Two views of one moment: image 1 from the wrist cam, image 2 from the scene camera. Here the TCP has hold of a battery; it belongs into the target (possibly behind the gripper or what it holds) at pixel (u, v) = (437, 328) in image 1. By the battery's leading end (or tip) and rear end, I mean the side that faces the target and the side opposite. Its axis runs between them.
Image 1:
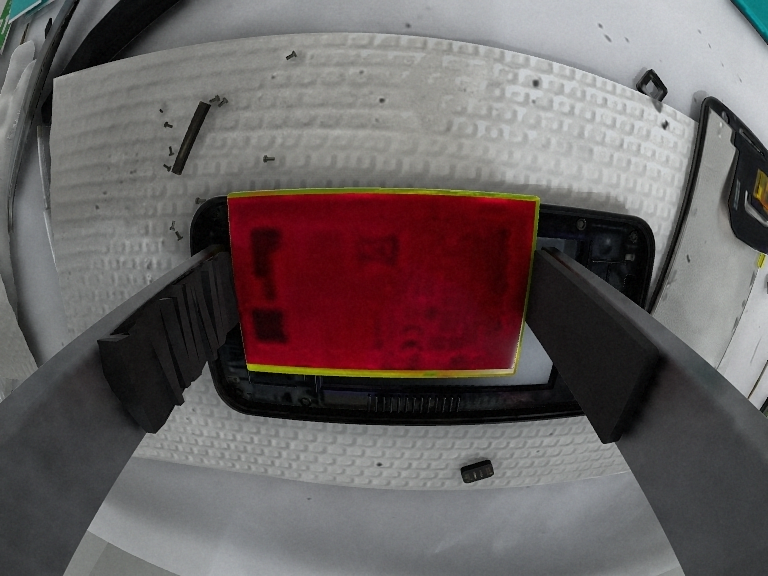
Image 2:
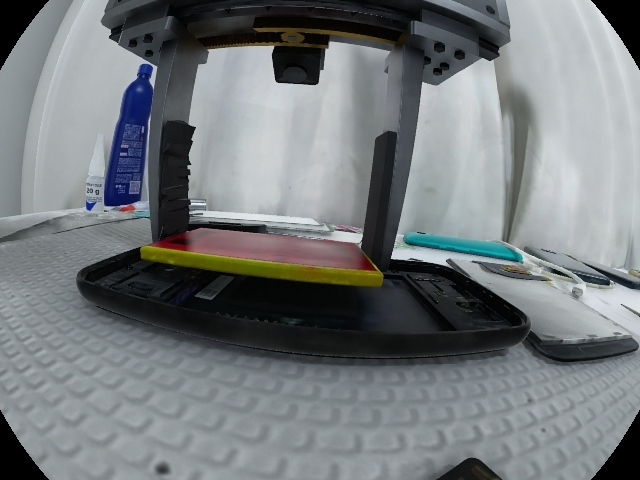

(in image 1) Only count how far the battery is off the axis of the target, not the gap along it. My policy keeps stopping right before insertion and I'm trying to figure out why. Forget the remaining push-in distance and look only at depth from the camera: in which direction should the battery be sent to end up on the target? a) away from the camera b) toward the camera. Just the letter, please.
a

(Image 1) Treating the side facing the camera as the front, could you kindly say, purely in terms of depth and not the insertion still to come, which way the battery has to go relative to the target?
Toward the back

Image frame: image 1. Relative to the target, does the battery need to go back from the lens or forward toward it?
Back from the lens, 14.8 mm.

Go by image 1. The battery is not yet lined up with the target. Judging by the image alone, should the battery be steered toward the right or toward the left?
Toward the right

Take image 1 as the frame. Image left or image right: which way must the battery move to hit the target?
Image right
